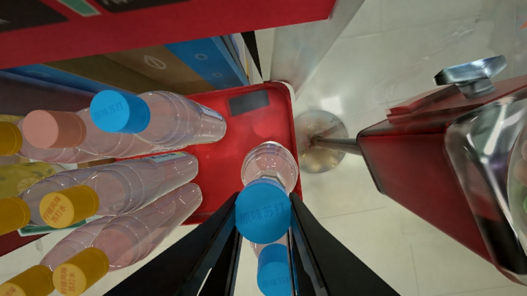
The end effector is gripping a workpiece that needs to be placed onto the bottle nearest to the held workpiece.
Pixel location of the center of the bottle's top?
[267, 191]
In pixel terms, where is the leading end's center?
[263, 203]
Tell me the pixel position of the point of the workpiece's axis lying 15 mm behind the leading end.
[262, 210]
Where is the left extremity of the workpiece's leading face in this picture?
[238, 200]
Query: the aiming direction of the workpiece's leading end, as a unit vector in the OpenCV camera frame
[0.03, 0.10, 0.99]
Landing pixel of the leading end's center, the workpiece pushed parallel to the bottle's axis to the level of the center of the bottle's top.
[264, 194]
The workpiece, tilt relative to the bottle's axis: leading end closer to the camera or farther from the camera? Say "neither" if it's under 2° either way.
farther
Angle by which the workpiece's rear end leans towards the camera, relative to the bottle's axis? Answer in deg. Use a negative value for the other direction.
10
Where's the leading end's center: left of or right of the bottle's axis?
left
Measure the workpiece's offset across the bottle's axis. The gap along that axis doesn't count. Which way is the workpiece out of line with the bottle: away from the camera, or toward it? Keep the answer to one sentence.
It is out of line away from the camera.
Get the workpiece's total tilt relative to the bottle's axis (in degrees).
10°
